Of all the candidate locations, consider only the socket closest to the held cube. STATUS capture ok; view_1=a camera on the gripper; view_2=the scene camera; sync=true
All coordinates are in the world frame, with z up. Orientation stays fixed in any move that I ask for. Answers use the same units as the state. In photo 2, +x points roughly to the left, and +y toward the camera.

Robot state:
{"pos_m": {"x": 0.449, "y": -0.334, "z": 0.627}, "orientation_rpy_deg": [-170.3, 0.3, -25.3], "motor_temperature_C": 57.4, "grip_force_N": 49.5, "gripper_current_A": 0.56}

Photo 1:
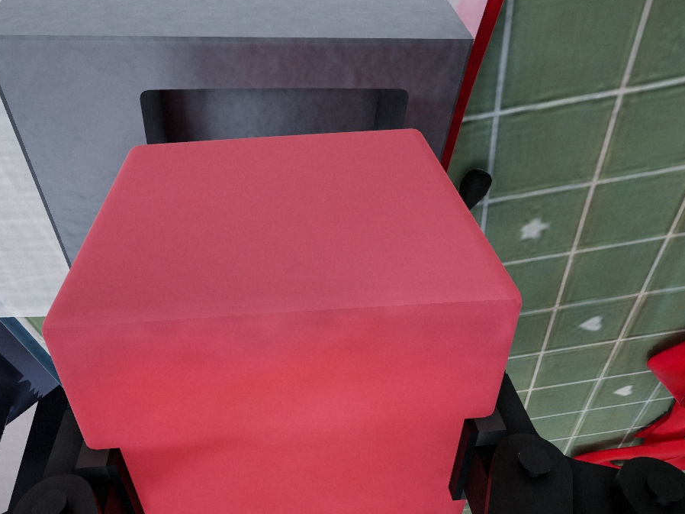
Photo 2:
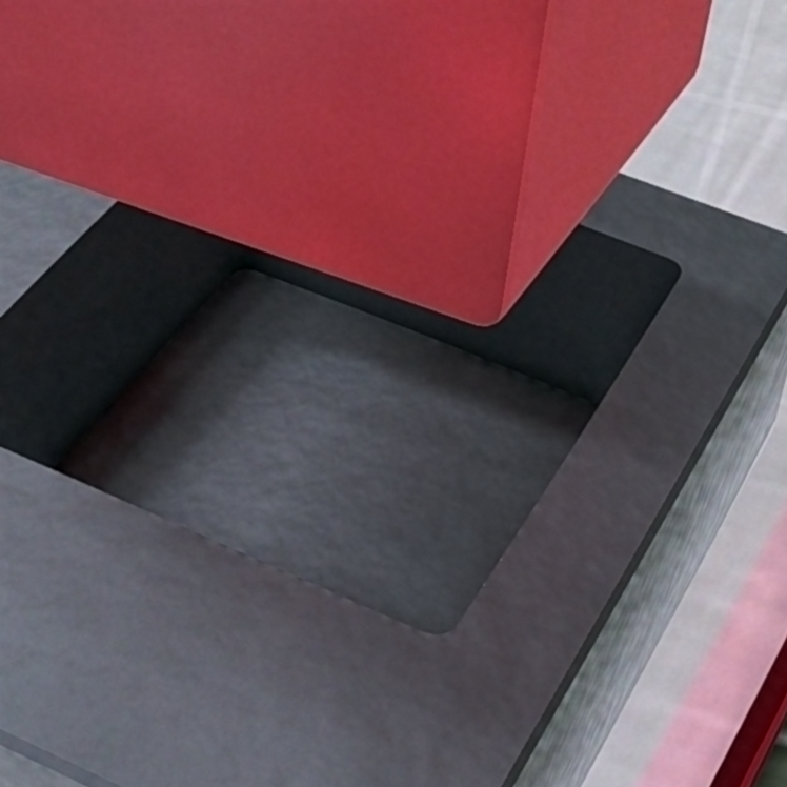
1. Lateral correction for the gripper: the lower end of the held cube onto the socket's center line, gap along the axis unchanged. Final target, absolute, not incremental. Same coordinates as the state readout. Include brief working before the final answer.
Now at {"x": 0.449, "y": -0.334, "z": 0.627}
Move by {"x": 0.003, "y": 0.006, "z": 0.000}
x: 0.449 + 0.003 = 0.452
y: -0.334 + 0.006 = -0.328
z: 0.627 + 0.000 = 0.627
Final answer: {"x": 0.452, "y": -0.328, "z": 0.627}
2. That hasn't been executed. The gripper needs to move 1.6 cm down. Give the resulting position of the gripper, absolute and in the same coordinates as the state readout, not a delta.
{"x": 0.449, "y": -0.334, "z": 0.611}
